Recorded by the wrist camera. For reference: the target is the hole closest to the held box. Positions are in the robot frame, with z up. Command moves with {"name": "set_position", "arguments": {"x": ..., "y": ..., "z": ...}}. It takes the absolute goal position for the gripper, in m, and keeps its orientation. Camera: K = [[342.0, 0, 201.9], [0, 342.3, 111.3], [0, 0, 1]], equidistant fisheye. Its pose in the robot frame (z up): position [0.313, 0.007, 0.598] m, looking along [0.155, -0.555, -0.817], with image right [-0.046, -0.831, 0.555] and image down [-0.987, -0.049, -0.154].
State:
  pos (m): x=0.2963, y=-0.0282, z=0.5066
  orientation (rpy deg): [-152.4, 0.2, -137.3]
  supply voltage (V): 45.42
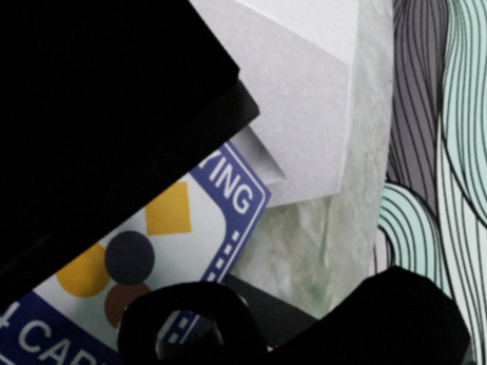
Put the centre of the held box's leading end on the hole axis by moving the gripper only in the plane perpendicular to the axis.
{"name": "set_position", "arguments": {"x": 0.2977, "y": -0.0281, "z": 0.5101}}

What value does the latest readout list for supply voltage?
45.42 V
